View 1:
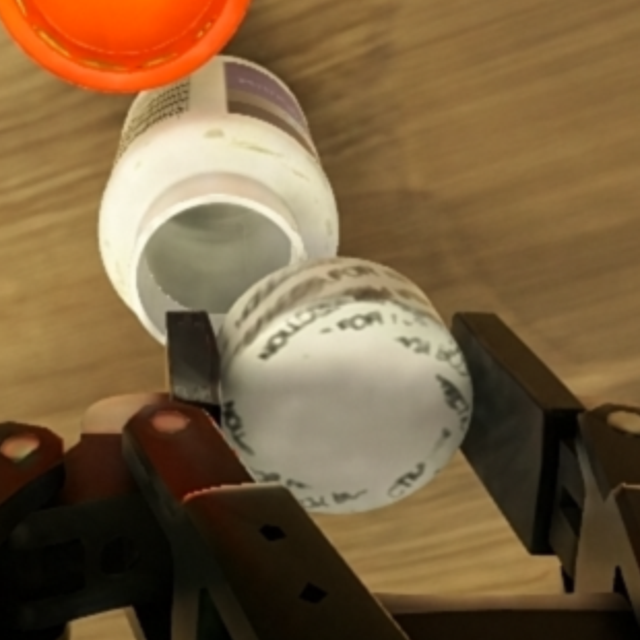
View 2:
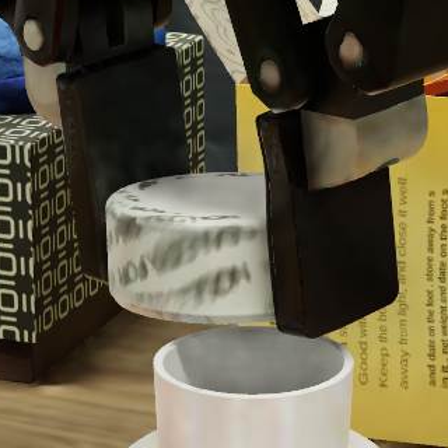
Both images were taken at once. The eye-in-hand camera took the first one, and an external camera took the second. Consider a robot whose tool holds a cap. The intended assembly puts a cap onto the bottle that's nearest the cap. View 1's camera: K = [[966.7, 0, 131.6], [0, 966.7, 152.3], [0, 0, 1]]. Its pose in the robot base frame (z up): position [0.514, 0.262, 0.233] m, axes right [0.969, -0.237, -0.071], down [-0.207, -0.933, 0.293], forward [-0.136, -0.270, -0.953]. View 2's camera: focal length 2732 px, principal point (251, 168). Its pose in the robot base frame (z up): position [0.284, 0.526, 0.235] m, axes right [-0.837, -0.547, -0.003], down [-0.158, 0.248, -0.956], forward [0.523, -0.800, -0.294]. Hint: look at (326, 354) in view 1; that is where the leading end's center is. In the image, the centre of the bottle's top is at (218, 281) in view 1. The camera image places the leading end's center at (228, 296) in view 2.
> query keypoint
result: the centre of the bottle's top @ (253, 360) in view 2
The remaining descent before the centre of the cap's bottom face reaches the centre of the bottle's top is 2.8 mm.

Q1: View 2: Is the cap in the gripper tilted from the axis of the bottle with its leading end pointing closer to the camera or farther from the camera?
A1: closer
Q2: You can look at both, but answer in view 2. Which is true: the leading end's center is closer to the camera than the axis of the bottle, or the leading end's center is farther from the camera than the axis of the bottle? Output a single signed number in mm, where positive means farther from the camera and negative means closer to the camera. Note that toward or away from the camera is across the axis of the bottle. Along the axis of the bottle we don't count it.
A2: 21.6
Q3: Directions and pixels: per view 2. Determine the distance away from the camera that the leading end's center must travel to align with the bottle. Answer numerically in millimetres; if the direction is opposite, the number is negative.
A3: -21.6
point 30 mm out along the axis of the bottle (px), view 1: (221, 371)
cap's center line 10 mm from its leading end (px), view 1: (338, 388)
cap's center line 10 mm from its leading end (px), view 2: (227, 236)
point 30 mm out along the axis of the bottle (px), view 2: (253, 175)
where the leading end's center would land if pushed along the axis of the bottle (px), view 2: (228, 312)
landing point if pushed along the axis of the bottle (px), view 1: (325, 346)
